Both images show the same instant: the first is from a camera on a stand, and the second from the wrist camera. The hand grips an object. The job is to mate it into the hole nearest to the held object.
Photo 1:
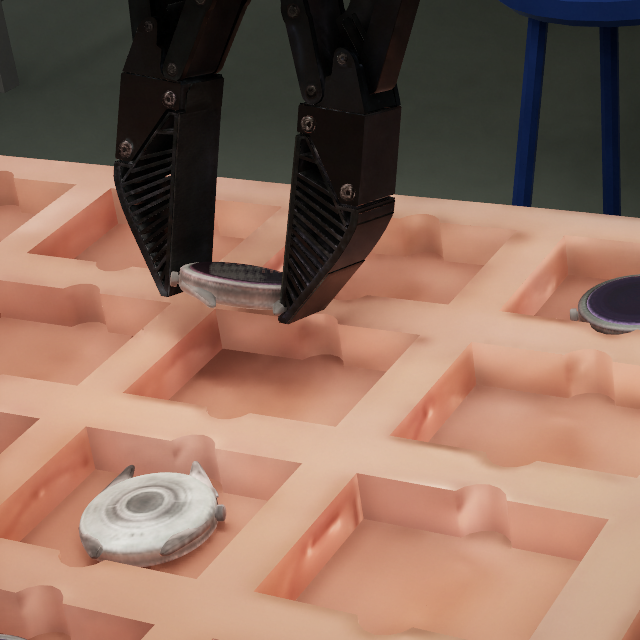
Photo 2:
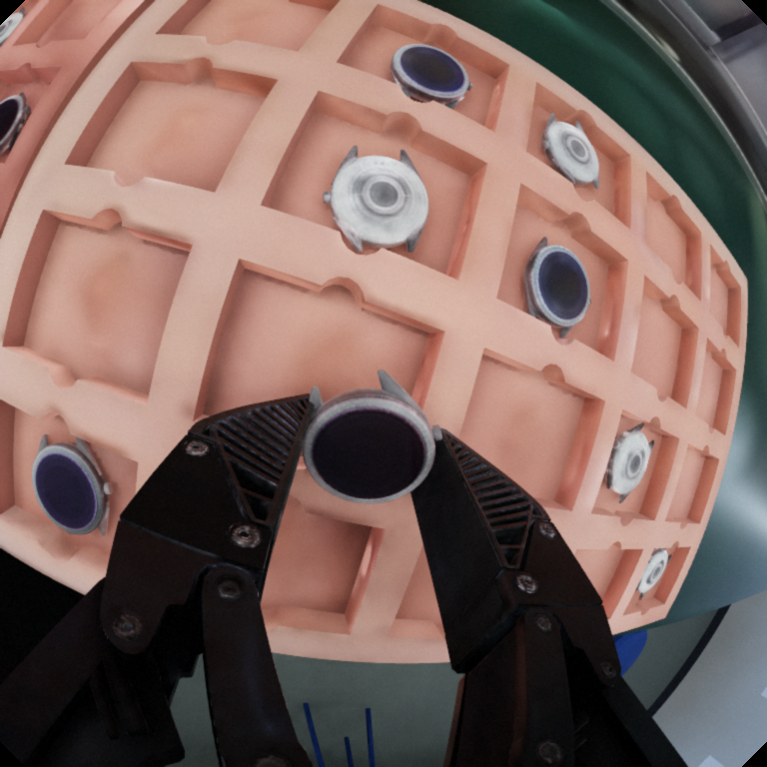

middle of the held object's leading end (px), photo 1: (239, 302)
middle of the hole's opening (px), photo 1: (272, 365)
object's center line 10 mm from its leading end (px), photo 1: (242, 273)
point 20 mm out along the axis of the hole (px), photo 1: (262, 311)
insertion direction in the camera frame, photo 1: [0.14, 0.88, 0.45]
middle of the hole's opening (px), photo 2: (321, 374)
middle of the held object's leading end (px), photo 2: (368, 440)
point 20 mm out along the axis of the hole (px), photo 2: (326, 379)
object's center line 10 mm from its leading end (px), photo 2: (368, 457)
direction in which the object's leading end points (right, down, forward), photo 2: [-0.03, -0.42, 0.91]
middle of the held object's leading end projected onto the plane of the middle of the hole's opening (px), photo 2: (361, 431)
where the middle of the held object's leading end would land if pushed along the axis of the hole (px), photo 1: (245, 335)
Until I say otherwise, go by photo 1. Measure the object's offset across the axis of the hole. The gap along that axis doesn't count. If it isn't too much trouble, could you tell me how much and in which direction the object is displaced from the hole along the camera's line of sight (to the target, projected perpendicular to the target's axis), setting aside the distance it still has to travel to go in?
24.5 mm away from the camera
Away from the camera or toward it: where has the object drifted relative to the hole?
Away from it
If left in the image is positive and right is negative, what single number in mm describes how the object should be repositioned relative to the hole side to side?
-7.2 mm
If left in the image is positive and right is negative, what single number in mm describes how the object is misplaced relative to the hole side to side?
+7.2 mm
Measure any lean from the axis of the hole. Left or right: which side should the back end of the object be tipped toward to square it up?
Left
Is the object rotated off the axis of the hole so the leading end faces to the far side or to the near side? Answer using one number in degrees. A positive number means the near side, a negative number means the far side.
+15
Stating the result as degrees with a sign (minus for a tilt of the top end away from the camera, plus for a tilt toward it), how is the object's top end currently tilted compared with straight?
-15°
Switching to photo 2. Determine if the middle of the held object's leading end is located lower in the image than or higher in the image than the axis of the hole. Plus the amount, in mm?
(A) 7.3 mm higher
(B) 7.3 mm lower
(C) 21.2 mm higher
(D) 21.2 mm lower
D
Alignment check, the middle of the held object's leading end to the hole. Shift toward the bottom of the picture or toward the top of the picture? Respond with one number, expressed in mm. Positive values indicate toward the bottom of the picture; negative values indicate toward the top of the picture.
-21.2
